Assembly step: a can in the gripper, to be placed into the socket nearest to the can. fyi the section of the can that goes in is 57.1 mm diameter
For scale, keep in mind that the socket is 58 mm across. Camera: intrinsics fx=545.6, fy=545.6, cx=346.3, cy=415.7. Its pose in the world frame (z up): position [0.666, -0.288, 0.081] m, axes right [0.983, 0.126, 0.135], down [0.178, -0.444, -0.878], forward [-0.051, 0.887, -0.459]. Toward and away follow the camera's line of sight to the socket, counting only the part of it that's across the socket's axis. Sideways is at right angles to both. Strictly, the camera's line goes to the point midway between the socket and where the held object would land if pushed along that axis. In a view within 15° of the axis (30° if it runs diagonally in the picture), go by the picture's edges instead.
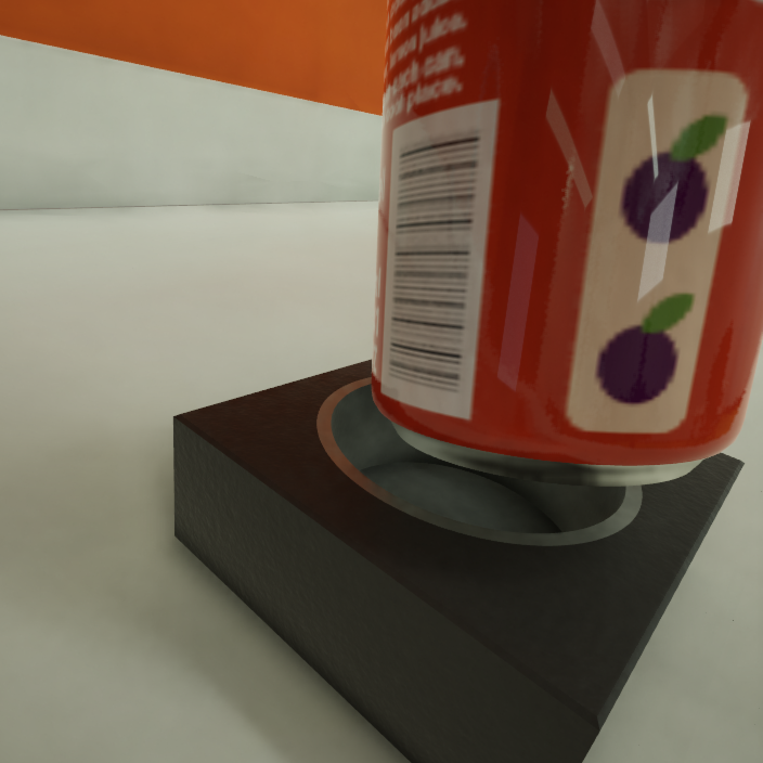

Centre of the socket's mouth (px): (473, 438)
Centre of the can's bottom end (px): (533, 436)
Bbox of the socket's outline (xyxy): [330, 378, 625, 532]
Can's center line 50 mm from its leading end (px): (573, 116)
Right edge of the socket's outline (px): (625, 484)
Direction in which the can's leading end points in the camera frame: [-0.03, 0.97, 0.25]
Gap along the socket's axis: 9.1 mm
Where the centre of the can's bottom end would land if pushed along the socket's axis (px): (519, 479)
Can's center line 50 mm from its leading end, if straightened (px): (645, 107)
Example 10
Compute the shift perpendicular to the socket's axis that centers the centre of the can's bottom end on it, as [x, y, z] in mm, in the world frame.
[-7.3, 12.6, 0.0]
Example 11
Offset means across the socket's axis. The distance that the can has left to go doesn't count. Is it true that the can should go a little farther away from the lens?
Yes
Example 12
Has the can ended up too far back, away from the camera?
No
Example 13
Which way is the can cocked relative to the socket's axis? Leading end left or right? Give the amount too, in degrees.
Right, 10.2 degrees
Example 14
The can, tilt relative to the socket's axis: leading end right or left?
Right
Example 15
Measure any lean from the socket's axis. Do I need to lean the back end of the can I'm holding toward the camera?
Yes.
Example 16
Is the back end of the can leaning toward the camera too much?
No
